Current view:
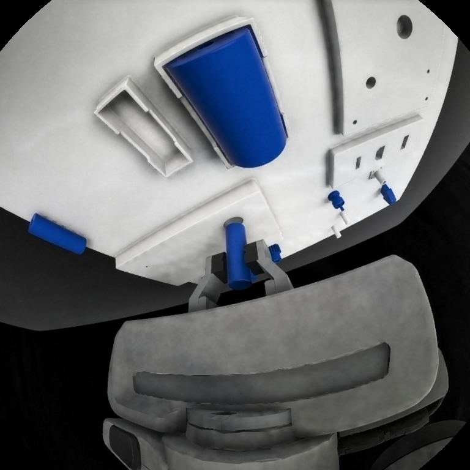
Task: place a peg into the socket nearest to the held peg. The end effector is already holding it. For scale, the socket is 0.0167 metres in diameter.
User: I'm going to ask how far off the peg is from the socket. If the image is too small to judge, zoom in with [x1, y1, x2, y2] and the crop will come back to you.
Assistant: [180, 200, 280, 300]
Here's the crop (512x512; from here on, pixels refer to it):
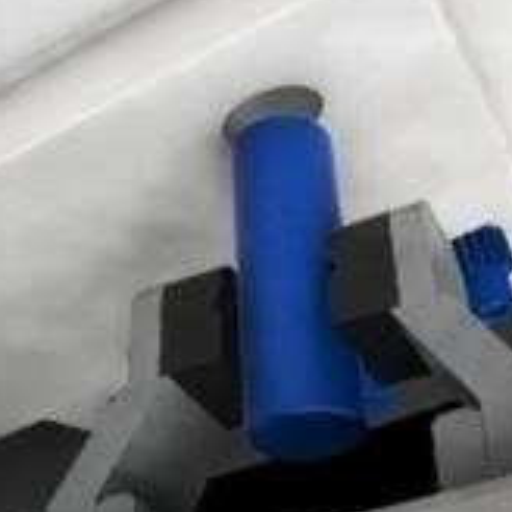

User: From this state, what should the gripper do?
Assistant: Tilt the peg's rear end 11 deg to the right and 12 deg away from the viewer, pivoting on its leading end. Then guide it straight in.

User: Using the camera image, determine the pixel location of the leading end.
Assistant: [281, 148]

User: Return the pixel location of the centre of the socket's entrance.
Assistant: [273, 118]

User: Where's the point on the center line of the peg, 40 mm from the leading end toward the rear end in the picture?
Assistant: [301, 376]

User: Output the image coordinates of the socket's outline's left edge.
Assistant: [222, 136]

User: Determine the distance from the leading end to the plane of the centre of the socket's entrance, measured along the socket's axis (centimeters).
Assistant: 0.58 cm

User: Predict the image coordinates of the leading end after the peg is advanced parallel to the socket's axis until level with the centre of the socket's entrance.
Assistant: [270, 118]
